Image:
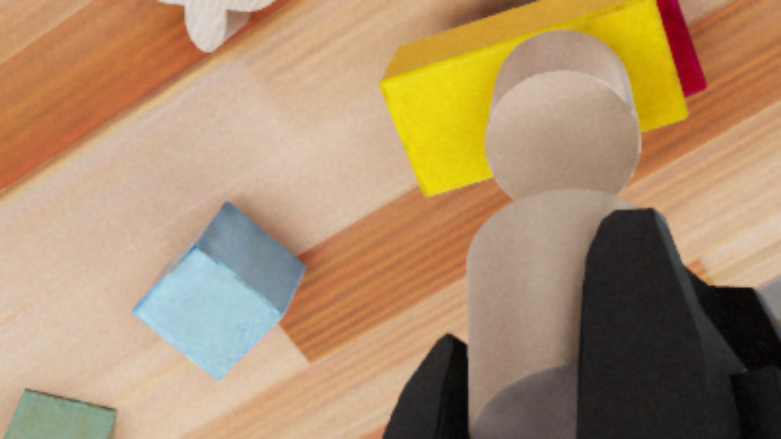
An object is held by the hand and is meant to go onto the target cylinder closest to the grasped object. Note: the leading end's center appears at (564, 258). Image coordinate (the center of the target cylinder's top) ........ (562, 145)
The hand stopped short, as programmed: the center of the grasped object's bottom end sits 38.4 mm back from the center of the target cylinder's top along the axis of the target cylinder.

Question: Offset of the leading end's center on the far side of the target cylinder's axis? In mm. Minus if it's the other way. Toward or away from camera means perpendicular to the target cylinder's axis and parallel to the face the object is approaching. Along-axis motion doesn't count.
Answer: +3.1

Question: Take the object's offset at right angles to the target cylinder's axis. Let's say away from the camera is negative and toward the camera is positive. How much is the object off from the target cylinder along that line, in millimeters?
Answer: -3.1 mm

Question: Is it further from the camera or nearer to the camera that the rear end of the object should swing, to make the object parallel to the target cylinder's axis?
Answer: Nearer

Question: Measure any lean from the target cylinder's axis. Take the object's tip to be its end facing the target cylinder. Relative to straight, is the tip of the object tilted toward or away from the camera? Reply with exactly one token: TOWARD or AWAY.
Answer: TOWARD

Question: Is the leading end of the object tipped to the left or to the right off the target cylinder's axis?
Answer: Left

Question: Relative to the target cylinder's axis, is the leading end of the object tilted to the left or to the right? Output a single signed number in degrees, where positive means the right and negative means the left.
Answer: -5

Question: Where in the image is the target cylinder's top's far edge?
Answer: (563, 217)

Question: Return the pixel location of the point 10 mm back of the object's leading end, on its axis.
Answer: (570, 309)

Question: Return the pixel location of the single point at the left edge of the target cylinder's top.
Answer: (483, 146)

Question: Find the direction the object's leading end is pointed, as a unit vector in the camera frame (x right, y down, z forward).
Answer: [-0.05, -0.62, 0.78]

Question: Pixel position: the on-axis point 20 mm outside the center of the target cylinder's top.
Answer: (563, 189)

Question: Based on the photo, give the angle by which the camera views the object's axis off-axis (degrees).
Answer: 46 deg

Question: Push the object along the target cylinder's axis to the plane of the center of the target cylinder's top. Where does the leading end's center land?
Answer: (563, 161)
